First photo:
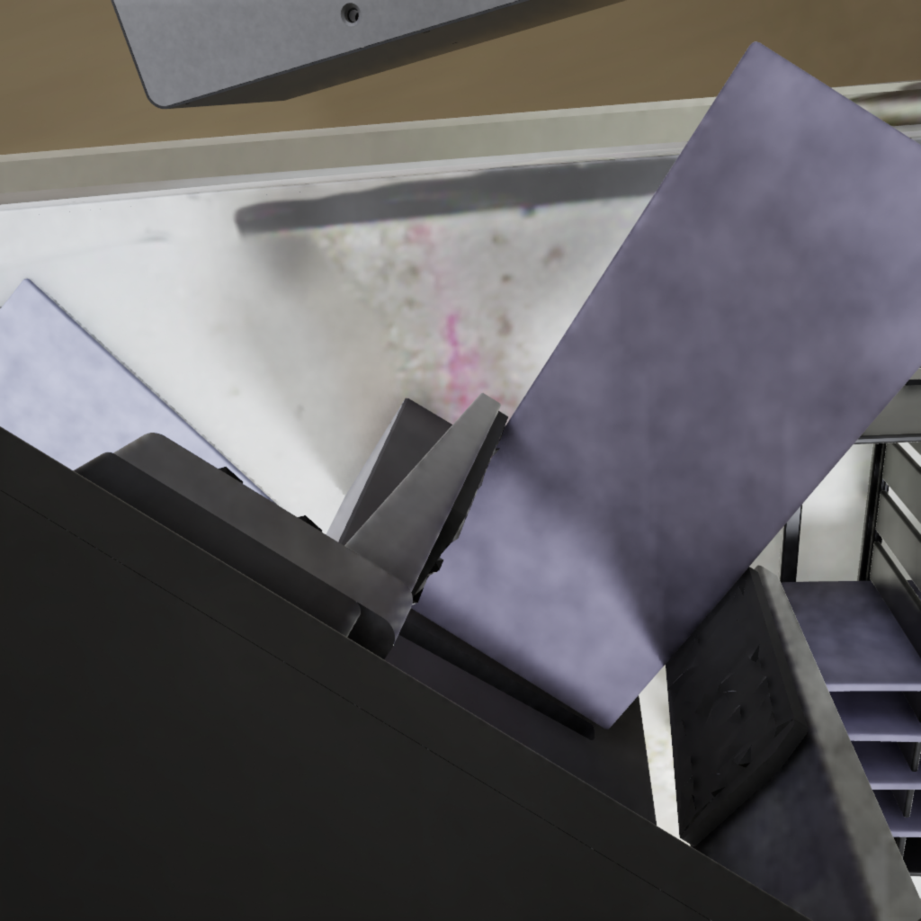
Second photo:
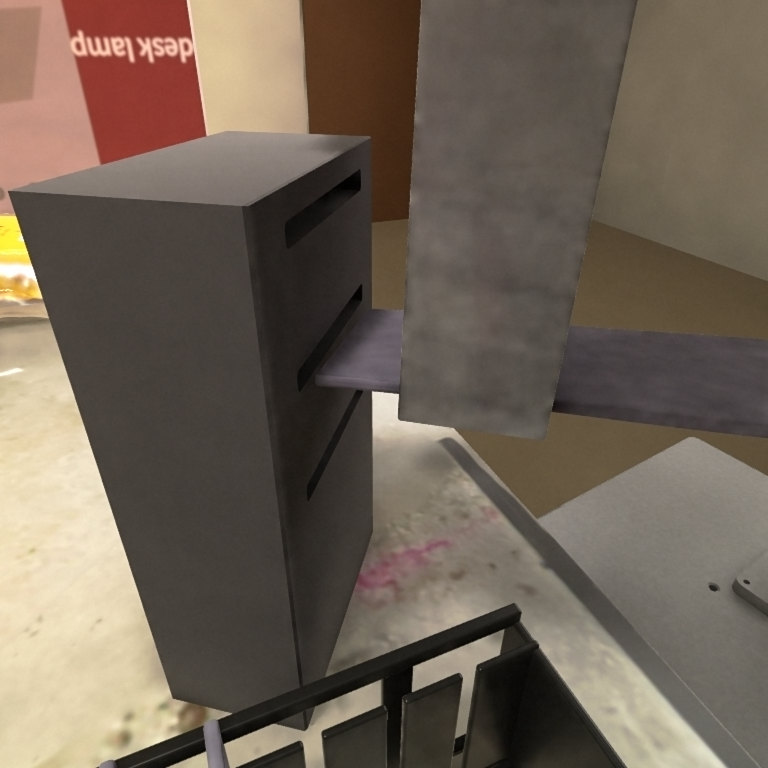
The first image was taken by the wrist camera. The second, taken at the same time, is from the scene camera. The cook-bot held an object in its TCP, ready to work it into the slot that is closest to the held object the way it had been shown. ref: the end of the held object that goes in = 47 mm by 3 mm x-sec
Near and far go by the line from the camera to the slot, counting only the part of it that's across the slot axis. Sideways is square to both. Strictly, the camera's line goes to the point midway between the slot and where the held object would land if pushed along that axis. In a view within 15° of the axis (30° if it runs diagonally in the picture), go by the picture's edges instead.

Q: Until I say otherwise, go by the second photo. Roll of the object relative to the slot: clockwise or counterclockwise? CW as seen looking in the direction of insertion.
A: Clockwise

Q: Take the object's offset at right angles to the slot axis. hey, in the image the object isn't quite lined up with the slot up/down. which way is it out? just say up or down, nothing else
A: down

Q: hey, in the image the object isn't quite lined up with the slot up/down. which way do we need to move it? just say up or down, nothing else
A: up

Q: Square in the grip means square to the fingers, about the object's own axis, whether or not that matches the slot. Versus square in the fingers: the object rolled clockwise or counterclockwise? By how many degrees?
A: Clockwise, 1.2 deg

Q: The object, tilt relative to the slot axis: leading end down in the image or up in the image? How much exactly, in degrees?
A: Down, 0.7 deg

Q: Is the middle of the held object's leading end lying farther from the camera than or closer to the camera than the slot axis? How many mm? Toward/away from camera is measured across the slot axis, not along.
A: Closer, 0.8 mm

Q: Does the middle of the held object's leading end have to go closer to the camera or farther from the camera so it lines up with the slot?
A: Farther

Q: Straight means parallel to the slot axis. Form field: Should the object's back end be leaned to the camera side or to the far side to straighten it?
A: The back end should be leaned 1.6° to the camera side.

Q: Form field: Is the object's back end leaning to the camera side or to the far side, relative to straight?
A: The back end leans 1.6° to the far side.

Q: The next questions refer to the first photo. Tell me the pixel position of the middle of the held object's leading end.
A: [502, 662]

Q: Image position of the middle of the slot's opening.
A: [486, 673]

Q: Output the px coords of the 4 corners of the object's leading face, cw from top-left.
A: [402, 595], [604, 721], [603, 730], [398, 602]

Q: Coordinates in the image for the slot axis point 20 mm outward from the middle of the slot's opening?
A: [544, 599]

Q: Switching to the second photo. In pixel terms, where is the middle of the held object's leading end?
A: [345, 340]

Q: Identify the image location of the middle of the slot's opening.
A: [335, 330]

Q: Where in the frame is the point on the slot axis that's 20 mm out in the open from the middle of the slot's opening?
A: [421, 339]

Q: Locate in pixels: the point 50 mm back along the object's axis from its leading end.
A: [574, 363]

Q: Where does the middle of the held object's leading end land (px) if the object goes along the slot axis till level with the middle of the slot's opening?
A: [333, 339]

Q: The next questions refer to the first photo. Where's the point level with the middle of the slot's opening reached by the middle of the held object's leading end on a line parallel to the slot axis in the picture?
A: [494, 672]
